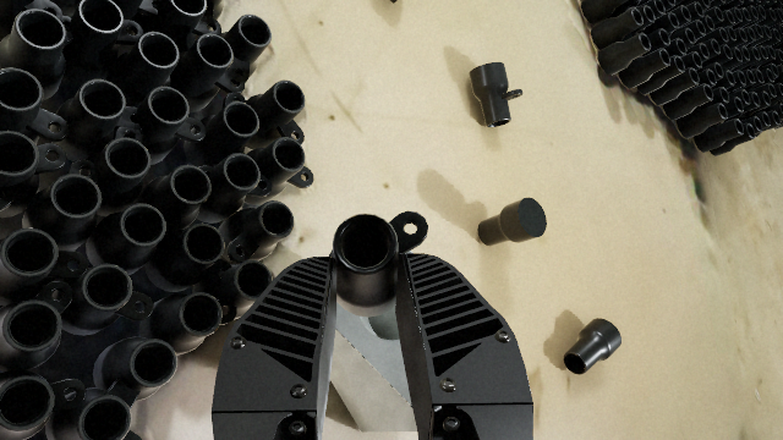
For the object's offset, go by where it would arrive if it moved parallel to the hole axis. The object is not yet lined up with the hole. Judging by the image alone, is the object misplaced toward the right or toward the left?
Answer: Toward the left

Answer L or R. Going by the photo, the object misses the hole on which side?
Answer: L

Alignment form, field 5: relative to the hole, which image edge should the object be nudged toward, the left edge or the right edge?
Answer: Right edge

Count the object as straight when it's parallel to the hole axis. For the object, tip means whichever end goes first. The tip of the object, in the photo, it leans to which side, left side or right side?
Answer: left

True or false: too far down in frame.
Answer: False

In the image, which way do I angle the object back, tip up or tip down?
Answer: Tip up
